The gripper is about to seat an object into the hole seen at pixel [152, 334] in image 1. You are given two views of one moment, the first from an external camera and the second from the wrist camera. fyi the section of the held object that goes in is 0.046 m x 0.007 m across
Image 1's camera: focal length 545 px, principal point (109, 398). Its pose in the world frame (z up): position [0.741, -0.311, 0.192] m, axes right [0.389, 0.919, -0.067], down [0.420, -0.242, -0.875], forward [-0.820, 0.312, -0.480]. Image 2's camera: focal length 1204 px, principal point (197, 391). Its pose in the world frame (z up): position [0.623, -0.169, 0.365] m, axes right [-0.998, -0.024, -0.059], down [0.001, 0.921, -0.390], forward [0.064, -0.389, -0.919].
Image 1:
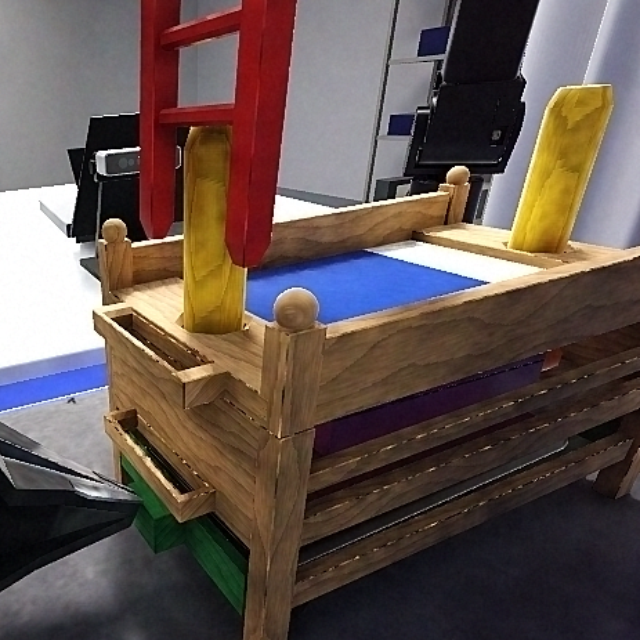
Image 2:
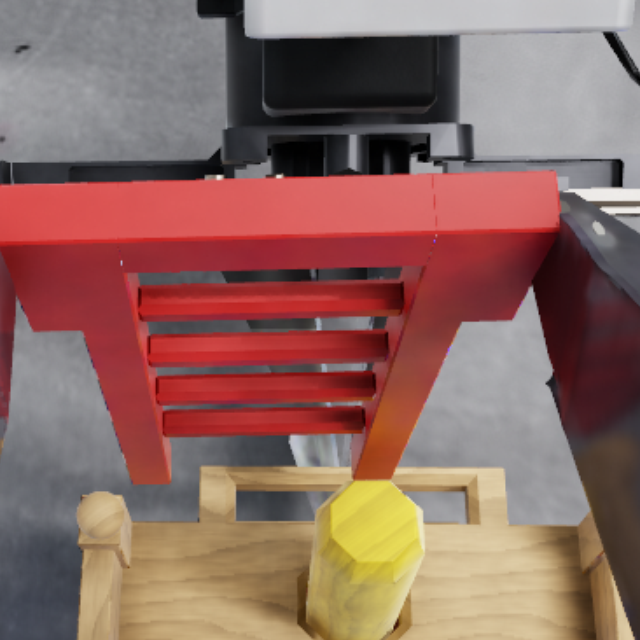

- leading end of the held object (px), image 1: (195, 250)
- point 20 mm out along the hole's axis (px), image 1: (149, 266)
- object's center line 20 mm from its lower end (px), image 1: (199, 160)
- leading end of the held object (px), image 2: (260, 470)
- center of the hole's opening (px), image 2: (351, 499)
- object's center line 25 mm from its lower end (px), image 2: (262, 429)
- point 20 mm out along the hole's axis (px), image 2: (357, 466)
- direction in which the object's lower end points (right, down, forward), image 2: [0.03, 0.33, 0.94]
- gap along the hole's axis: 27.4 mm
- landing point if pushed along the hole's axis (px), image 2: (262, 515)
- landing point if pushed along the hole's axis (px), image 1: (194, 353)
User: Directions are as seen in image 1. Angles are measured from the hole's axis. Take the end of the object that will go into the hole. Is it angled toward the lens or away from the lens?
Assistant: Toward the lens
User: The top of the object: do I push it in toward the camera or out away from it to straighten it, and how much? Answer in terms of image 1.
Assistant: In toward the camera, 3 degrees
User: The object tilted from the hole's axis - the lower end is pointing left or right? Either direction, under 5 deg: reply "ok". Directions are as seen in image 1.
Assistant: ok
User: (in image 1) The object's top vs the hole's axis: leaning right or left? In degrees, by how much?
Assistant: 3 deg right
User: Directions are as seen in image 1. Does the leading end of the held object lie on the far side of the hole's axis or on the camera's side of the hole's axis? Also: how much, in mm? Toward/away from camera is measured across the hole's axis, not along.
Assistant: 14.3 mm to the camera's side
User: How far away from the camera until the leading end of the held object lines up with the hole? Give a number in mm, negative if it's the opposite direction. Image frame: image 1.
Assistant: +14.3
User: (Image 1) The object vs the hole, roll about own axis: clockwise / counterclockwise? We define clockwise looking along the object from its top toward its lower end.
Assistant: counterclockwise
